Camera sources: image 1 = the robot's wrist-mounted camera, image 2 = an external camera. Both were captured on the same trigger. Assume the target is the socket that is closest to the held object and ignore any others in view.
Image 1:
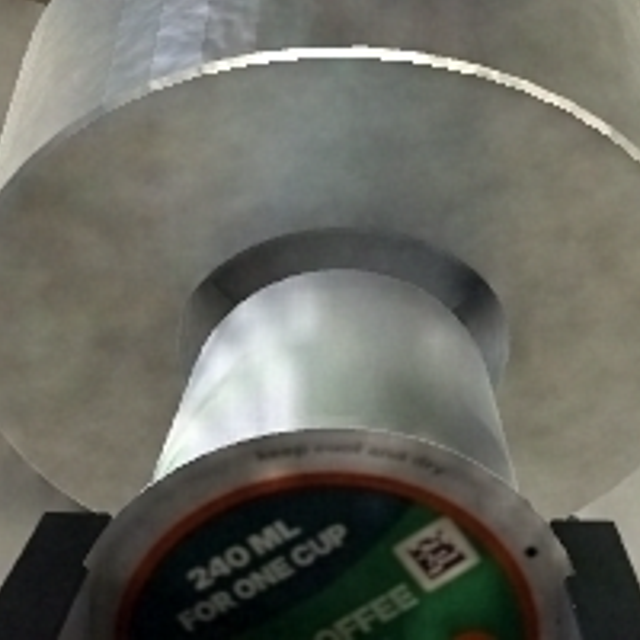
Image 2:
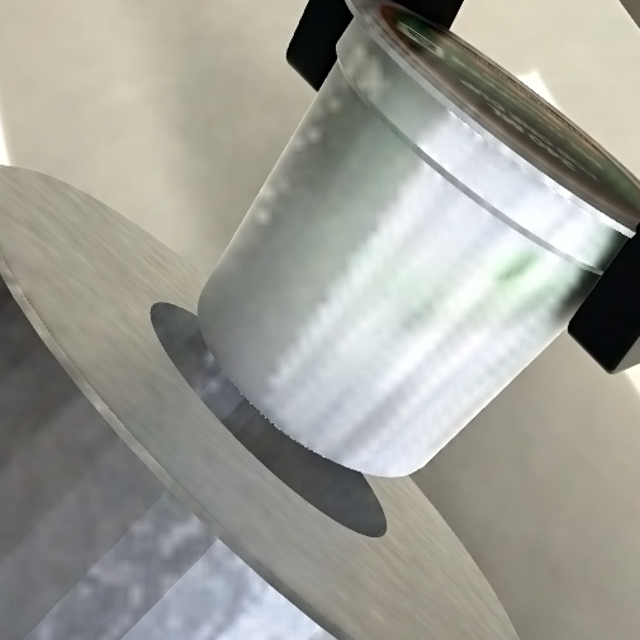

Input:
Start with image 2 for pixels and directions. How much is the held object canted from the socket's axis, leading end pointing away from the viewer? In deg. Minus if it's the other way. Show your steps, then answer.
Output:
If it were straight, the held object would be seen about 80° from end-on
It's seen about 65° from end-on
Its rear end leans 80 - 65 = 15° toward the viewer, so its leading end points away from the viewer
=> 15
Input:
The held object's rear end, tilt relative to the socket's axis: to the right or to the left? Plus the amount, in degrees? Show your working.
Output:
Leading end at (308, 382)
30 mm back along its center line: (447, 204)
If it were straight, that would be at (470, 215)
The difference has a component of 23.2 px to the left
At about 8.0 px/mm, that's 23.2 / 8.0 = 2.9 mm
Its rear end leans asin(2.9 / 30) = 6° that way, so its leading end points to the right
=> 6° left
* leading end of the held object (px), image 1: (341, 391)
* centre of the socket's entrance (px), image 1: (344, 348)
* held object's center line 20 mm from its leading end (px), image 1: (336, 493)
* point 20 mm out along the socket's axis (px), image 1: (340, 479)
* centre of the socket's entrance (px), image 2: (271, 415)
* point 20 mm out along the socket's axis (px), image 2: (378, 303)
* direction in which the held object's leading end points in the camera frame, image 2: [-0.58, 0.76, 0.28]
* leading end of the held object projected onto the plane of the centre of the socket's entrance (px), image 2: (274, 417)
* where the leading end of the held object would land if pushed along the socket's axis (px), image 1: (342, 352)
